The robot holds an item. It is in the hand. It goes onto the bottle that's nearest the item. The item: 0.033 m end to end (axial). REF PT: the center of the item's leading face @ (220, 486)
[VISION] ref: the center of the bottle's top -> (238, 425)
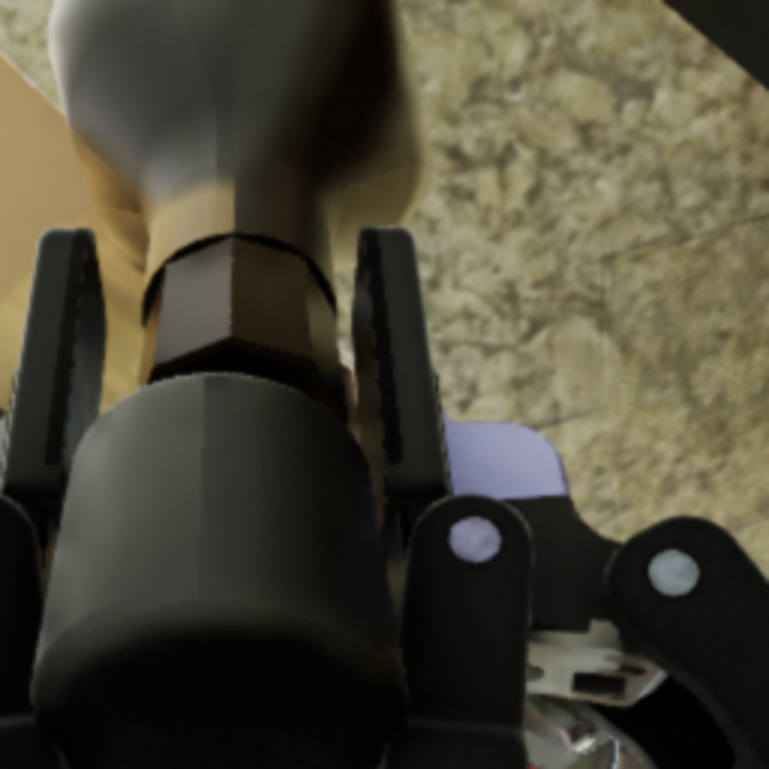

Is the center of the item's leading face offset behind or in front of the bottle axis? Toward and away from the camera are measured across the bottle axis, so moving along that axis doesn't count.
in front
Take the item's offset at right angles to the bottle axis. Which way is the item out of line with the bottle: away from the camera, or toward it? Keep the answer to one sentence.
It is out of line toward the camera.
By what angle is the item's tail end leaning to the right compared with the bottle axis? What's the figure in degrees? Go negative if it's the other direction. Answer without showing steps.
0
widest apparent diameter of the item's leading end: 297 px
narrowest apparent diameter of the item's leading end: 221 px
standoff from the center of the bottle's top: 16.4 mm
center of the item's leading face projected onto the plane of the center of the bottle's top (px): (223, 398)
